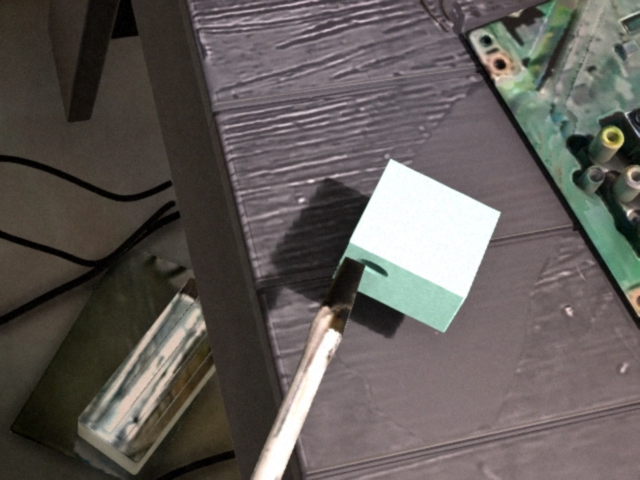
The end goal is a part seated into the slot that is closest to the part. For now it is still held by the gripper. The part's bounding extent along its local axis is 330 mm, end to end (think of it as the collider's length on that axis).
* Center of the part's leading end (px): (355, 261)
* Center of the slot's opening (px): (372, 267)
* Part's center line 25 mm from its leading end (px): (325, 334)
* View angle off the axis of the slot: 51 degrees
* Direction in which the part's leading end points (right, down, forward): [0.33, -0.77, 0.55]
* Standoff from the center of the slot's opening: 3.0 mm
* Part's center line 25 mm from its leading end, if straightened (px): (322, 327)
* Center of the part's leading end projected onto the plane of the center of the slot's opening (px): (358, 253)
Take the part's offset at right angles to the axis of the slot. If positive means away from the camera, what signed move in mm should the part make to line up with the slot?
+3.1 mm
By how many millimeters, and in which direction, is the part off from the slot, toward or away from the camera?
3.1 mm toward the camera
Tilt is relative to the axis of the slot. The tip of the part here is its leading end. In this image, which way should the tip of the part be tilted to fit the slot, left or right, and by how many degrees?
Right, 3 degrees
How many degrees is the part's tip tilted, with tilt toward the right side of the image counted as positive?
-3°
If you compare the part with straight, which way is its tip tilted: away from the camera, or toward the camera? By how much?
Toward the camera, 6 degrees
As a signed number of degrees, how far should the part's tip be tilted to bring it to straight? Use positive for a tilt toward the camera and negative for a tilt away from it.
-6°
